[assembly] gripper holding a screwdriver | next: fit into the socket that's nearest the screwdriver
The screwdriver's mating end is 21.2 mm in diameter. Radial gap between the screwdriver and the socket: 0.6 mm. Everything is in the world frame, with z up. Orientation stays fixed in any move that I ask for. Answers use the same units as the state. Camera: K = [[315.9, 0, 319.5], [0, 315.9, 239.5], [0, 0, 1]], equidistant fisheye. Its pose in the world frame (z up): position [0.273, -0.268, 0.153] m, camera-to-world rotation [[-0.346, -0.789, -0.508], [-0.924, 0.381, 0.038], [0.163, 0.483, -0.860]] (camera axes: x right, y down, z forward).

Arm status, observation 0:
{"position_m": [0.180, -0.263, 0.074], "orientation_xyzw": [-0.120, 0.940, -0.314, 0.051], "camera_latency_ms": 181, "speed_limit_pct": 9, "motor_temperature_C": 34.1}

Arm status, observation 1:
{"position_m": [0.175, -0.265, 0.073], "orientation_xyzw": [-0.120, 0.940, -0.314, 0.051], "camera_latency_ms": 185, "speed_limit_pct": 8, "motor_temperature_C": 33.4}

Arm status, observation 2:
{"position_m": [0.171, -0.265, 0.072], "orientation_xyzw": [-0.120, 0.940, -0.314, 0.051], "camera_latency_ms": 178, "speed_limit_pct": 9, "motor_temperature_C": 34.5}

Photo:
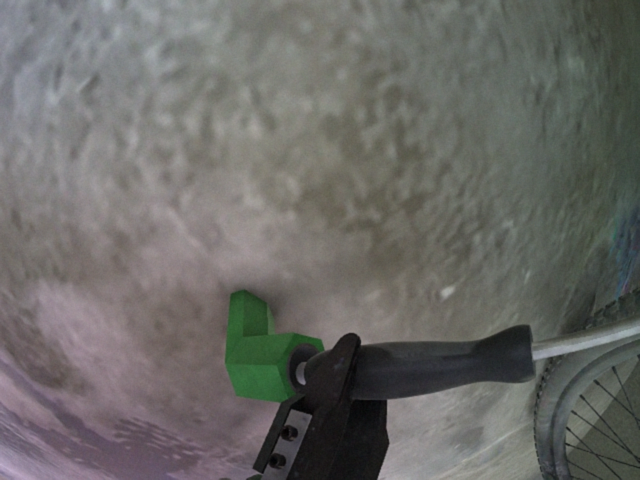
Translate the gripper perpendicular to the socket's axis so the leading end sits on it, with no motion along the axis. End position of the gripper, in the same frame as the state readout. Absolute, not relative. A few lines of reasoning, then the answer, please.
Now at [0.171, -0.265, 0.072]
Move by [-0.002, -0.002, -0.003]
x: 0.171 - 0.002 = 0.169
y: -0.265 - 0.002 = -0.267
z: 0.072 - 0.003 = 0.069
Answer: [0.169, -0.267, 0.069]
